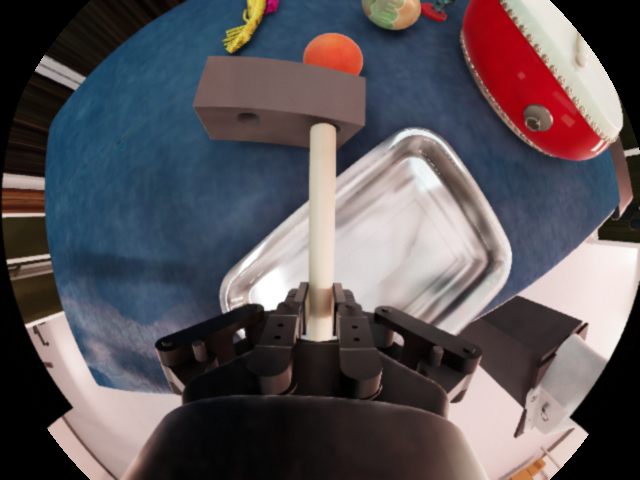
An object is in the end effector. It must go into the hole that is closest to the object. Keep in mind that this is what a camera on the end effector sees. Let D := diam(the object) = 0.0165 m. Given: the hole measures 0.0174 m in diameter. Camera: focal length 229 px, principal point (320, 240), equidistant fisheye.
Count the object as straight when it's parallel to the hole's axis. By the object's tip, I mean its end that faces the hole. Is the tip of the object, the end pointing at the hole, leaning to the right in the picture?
No
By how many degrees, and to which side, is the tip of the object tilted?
3° to the left
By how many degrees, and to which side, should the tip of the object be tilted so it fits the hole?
3° to the right
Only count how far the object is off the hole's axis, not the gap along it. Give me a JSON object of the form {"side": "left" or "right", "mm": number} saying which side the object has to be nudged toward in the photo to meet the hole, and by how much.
{"side": "right", "mm": 4}
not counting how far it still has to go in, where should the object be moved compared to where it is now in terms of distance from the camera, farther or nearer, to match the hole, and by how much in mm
farther, 9 mm
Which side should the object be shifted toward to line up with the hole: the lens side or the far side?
the far side
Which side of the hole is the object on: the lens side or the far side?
the lens side
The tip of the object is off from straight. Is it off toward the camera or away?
toward
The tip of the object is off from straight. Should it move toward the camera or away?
away
